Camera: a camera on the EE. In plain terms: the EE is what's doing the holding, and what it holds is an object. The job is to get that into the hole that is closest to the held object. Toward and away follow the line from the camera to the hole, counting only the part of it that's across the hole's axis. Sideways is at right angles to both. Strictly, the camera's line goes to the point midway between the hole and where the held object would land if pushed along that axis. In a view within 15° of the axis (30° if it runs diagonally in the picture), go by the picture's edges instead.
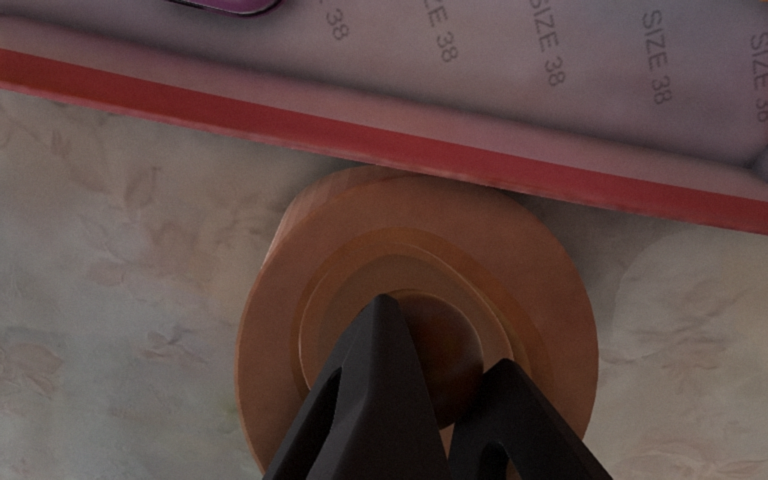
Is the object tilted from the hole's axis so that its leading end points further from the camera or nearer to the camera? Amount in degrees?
7° nearer
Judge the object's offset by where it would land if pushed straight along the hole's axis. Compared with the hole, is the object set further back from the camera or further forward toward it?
Further forward
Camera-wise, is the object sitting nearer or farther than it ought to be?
nearer
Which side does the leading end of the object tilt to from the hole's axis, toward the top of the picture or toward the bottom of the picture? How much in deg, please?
1° up
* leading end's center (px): (414, 354)
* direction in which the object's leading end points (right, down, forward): [-0.31, -0.01, 0.95]
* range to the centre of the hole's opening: 12.1 cm
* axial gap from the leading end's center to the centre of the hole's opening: 7.6 mm
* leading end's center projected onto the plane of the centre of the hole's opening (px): (405, 349)
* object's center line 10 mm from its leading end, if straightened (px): (429, 362)
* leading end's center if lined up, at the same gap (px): (442, 367)
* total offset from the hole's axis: 6.5 mm
